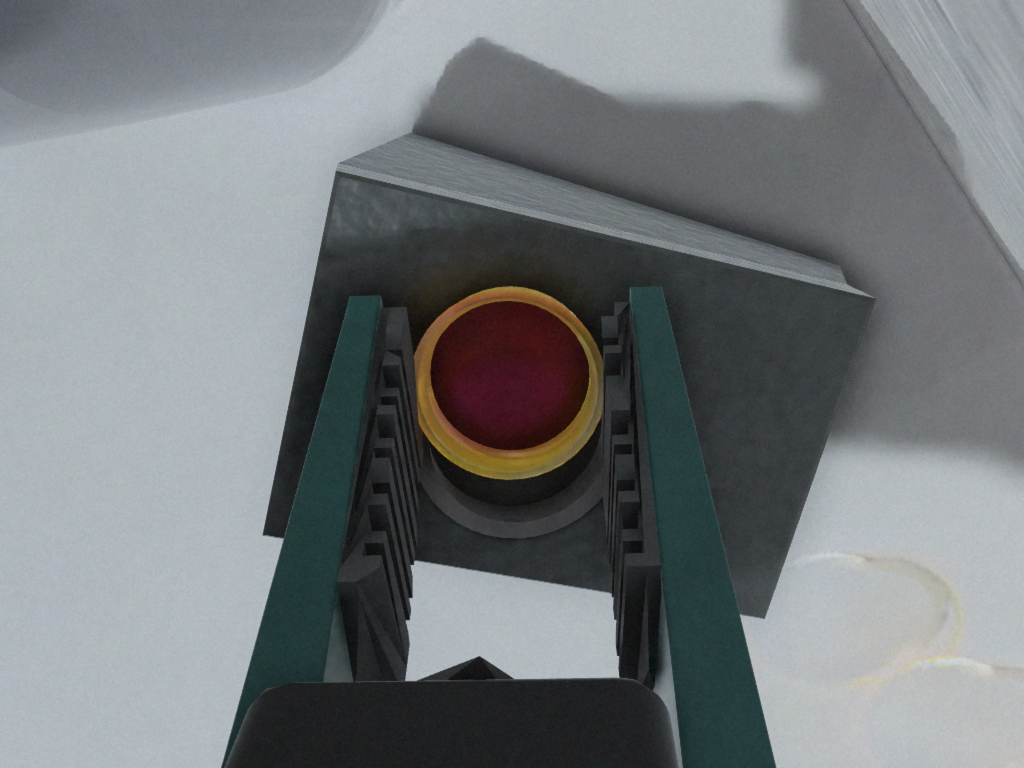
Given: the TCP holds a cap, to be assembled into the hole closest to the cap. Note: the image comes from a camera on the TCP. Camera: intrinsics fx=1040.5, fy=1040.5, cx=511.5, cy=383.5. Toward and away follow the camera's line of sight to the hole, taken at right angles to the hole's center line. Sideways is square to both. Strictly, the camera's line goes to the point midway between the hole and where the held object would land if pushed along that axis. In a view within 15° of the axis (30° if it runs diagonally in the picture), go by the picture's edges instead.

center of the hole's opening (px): (520, 438)
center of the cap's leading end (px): (510, 369)
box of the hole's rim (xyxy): [429, 351, 609, 522]
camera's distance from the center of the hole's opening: 16.0 cm
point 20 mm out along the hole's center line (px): (541, 489)
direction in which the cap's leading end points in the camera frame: [0.04, -0.25, 0.97]
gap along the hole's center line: 4.0 mm
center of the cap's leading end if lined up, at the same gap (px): (524, 448)
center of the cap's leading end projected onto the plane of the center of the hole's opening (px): (507, 362)
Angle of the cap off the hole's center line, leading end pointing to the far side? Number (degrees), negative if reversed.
+6
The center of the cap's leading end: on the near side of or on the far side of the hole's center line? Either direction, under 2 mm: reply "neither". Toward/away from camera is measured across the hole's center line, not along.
near side
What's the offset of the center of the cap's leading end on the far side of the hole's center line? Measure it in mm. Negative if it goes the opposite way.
-12.2
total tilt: 10°
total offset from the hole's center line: 12.5 mm
